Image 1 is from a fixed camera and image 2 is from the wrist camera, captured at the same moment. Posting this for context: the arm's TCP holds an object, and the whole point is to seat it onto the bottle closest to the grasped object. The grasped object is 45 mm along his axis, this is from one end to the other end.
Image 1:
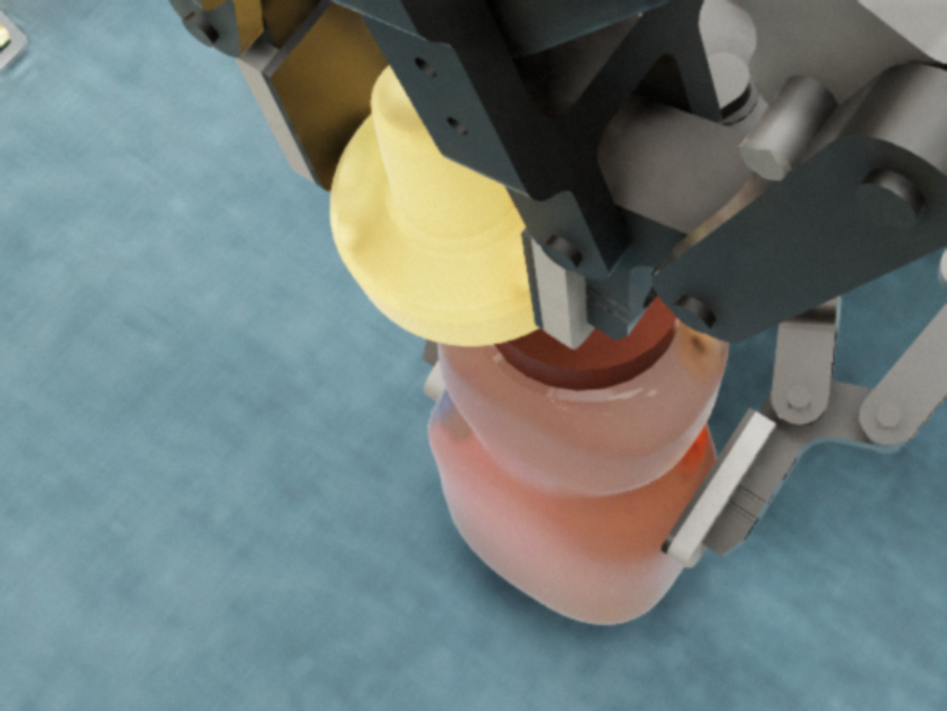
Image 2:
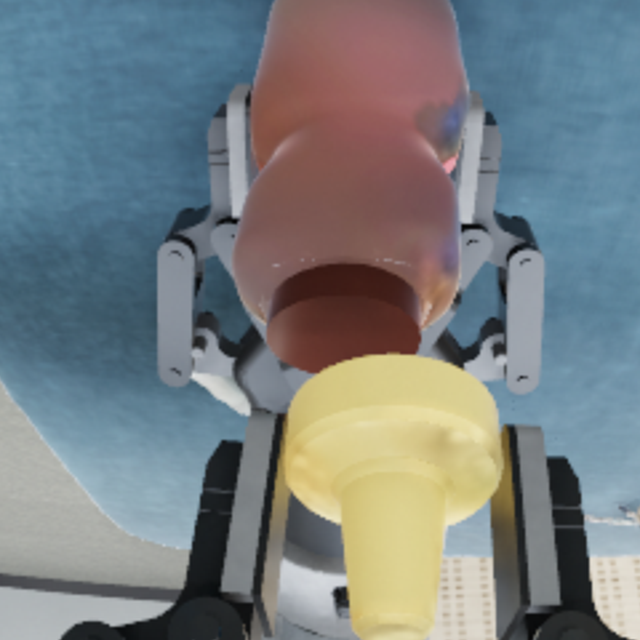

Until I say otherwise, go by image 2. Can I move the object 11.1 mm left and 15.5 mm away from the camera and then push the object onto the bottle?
No. Swing the object's back end 10 degrees away from the camera, pivoting on its leading end. Then make that move, and guide it straight on.
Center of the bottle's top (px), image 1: (582, 279)
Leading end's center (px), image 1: (476, 224)
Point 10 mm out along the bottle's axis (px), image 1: (584, 250)
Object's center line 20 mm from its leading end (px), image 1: (458, 169)
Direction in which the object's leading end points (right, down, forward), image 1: [0.13, 0.31, 0.94]
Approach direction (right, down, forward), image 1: [0.04, 0.45, 0.89]
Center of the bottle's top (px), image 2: (343, 341)
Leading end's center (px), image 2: (393, 422)
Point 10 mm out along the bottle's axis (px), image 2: (342, 378)
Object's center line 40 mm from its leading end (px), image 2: (391, 611)
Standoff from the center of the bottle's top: 28.6 mm
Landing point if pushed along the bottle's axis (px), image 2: (394, 304)
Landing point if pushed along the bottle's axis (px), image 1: (483, 310)
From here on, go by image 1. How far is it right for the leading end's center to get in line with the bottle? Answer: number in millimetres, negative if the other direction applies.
+18.0
